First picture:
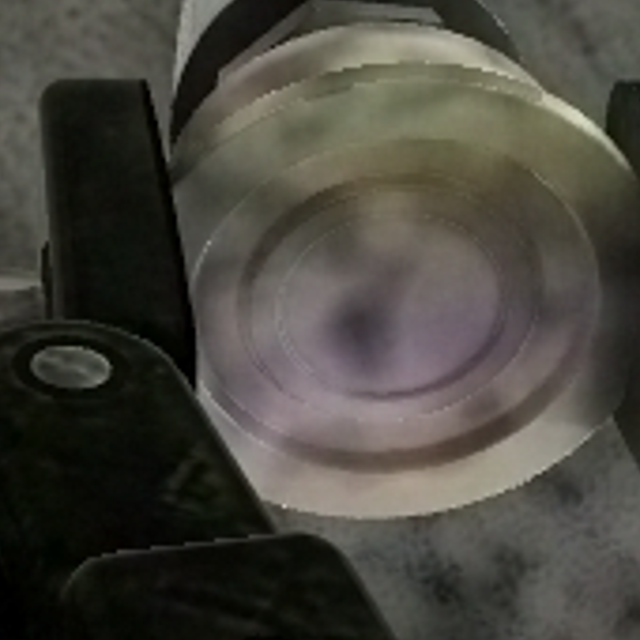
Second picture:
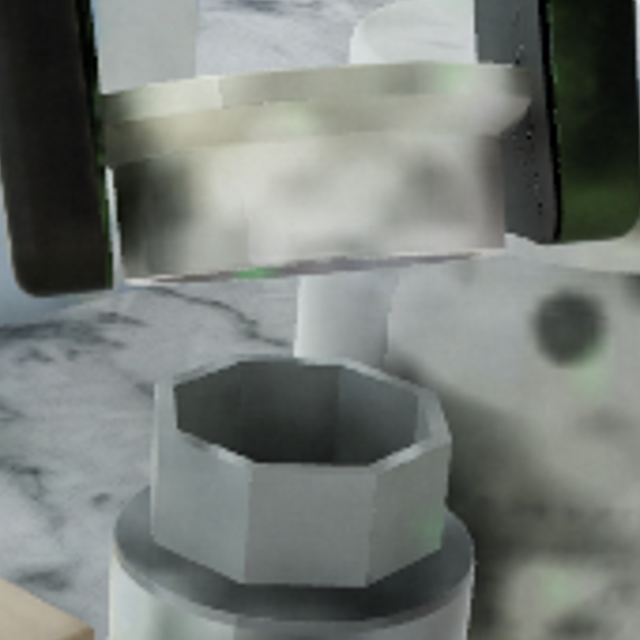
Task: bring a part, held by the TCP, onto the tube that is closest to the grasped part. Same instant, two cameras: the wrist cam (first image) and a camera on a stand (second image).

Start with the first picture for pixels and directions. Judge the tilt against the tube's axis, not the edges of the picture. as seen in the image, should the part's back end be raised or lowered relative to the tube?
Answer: it should be raised.
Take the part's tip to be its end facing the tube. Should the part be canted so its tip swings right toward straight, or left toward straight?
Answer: Right
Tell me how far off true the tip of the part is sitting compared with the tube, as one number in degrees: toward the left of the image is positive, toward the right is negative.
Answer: 4°
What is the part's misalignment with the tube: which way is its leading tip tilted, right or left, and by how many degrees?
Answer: Left, 4 degrees
